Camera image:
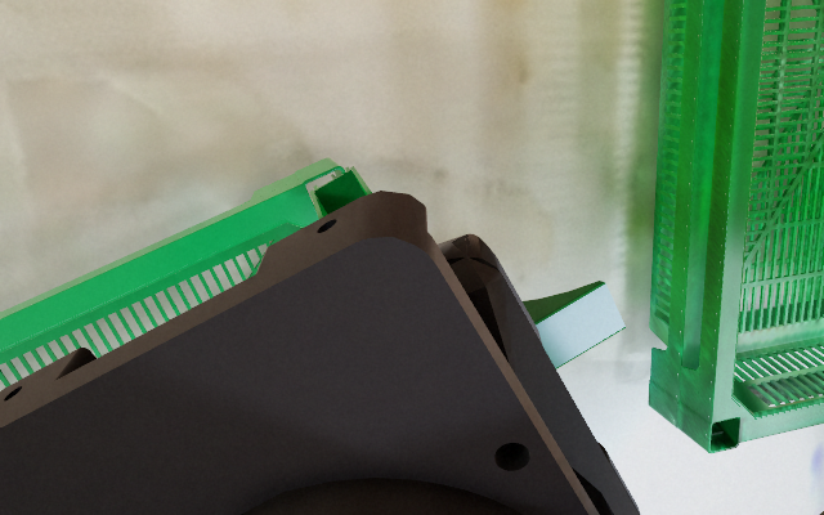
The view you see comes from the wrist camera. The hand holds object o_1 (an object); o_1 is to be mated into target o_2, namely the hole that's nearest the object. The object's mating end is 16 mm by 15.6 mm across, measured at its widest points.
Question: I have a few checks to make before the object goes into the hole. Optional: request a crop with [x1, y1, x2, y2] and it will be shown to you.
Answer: [250, 110, 380, 240]
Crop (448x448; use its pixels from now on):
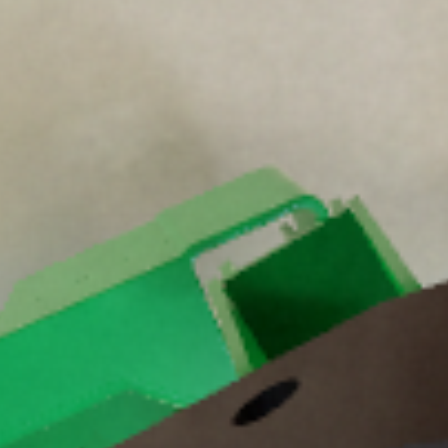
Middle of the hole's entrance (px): [277, 292]
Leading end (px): [312, 288]
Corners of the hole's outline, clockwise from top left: [188, 259], [312, 203], [364, 324], [243, 380]
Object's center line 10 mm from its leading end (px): [323, 309]
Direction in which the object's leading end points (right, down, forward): [-0.21, -0.31, 0.93]
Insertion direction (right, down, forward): [-0.28, -0.27, 0.92]
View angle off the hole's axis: 15°
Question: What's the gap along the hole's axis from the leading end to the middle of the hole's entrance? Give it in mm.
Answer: Can't tell exactly from nearly end-on: roughly 0 to 31 mm. A look from the side would settle it.
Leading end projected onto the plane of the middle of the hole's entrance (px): [285, 262]
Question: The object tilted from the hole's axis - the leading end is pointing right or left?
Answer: Right
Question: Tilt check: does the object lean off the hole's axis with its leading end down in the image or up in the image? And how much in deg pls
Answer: Up, 2°
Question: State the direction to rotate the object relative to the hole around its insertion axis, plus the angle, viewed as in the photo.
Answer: clockwise, 7°
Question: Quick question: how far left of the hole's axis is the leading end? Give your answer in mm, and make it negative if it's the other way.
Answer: -1
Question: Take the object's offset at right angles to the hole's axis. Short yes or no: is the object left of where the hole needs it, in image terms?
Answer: No
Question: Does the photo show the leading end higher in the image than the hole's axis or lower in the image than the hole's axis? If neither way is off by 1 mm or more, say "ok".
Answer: Higher
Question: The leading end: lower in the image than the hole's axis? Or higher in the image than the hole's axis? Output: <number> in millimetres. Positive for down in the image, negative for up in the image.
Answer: -4
